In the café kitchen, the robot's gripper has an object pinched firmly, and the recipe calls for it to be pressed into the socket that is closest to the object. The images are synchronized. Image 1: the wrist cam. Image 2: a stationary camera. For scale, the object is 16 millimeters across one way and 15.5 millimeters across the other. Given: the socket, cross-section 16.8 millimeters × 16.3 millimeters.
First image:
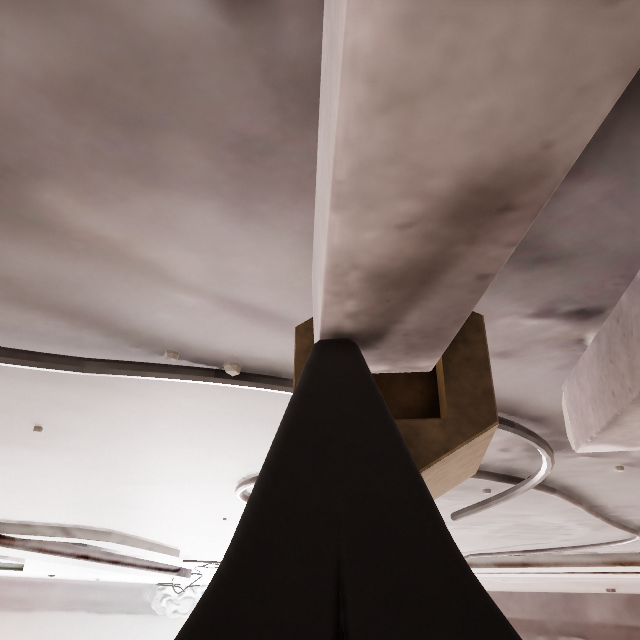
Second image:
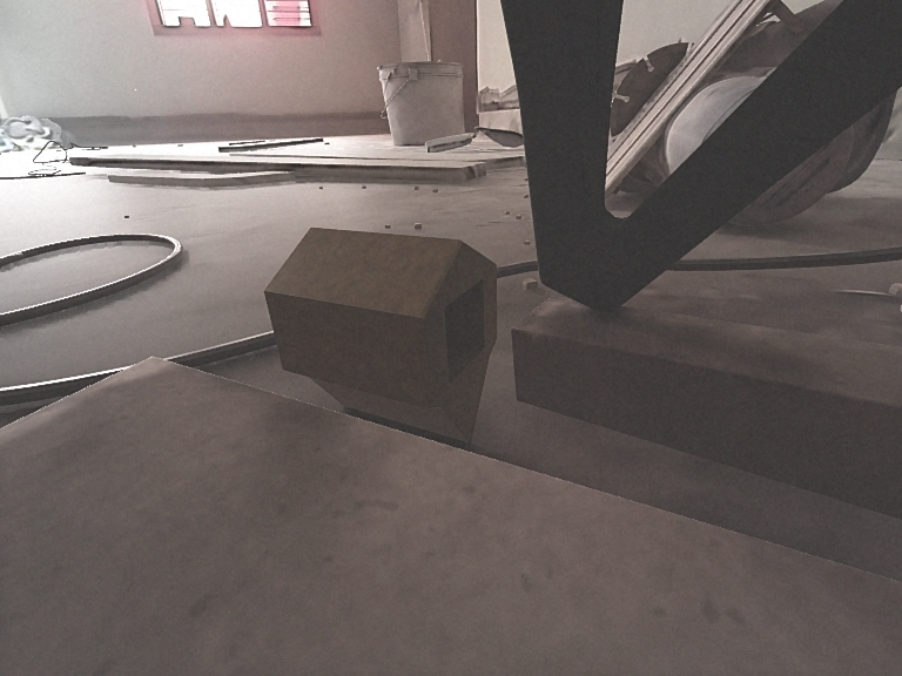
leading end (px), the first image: (369, 322)
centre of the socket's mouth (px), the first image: (389, 370)
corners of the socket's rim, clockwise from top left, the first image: (337, 328), (438, 322), (447, 417), (338, 421)
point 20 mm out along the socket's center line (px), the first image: (383, 313)
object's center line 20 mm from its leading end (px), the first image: (390, 250)
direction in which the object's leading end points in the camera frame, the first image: [-0.04, 0.40, 0.92]
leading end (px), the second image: (533, 346)
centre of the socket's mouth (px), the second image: (466, 330)
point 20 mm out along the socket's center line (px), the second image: (565, 347)
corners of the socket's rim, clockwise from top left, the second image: (444, 307), (483, 278), (484, 348), (449, 385)
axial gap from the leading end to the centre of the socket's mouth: 0.0132 m
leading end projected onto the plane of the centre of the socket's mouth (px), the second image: (471, 335)
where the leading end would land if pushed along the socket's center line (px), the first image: (375, 358)

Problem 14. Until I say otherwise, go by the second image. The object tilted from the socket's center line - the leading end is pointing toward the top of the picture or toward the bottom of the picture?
up

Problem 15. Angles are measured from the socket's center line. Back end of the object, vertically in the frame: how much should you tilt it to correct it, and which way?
2°, up

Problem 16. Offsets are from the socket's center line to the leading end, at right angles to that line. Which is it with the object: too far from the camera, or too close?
Too far from the camera, 3.0 mm.

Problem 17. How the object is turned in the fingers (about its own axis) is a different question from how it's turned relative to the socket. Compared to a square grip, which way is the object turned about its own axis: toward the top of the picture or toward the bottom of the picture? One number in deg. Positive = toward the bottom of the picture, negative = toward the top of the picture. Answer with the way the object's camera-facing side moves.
0

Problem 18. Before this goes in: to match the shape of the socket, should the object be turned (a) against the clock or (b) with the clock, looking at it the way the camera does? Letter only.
b

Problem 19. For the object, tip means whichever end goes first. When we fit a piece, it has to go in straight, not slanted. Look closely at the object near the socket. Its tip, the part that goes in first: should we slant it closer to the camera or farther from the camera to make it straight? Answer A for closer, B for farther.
A

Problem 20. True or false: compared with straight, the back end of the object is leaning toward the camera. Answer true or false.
true

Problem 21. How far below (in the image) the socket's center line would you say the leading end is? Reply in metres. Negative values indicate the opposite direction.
+0.0009

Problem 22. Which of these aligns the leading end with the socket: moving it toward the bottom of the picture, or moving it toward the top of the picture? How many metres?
up, 0.0009 m

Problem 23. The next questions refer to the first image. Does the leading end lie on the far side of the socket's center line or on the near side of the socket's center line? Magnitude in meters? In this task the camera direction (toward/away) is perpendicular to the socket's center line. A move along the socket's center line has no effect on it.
far side, 0.0024 m

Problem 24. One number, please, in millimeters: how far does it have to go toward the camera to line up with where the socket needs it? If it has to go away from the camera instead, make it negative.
+2.4 mm
